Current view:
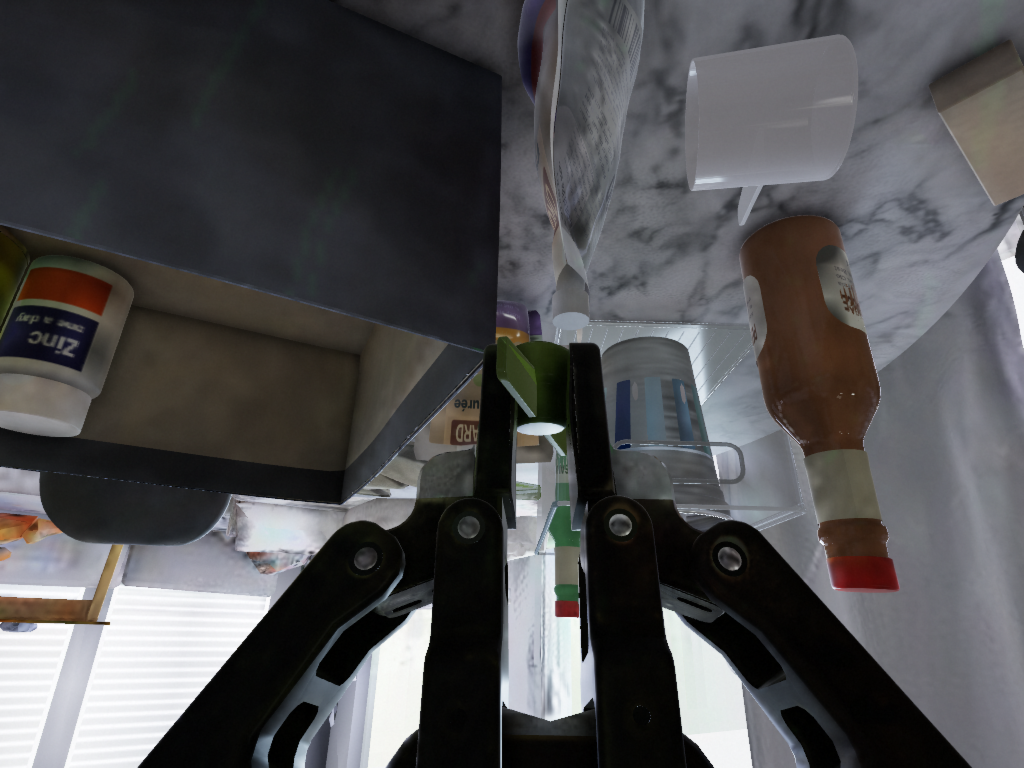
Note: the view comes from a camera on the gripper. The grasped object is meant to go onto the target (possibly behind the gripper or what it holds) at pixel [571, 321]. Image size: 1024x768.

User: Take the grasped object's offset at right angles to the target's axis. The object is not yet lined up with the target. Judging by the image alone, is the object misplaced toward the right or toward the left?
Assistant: Toward the left

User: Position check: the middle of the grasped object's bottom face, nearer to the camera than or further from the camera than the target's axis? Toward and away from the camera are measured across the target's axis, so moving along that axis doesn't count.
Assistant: Nearer

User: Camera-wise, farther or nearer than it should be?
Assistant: Nearer

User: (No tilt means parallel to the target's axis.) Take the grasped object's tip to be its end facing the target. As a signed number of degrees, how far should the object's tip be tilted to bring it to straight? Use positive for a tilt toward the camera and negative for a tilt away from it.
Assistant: -2.0°

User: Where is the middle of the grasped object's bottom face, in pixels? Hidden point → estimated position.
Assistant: (537, 351)

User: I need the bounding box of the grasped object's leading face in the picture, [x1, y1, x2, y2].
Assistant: [504, 336, 572, 364]

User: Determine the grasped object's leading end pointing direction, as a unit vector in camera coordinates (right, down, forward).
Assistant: [0.01, -0.93, 0.36]

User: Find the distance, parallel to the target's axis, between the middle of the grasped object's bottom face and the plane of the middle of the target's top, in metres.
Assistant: 0.011 m

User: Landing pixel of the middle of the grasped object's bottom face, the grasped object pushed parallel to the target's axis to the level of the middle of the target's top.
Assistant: (538, 314)

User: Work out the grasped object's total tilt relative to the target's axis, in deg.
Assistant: 2.1
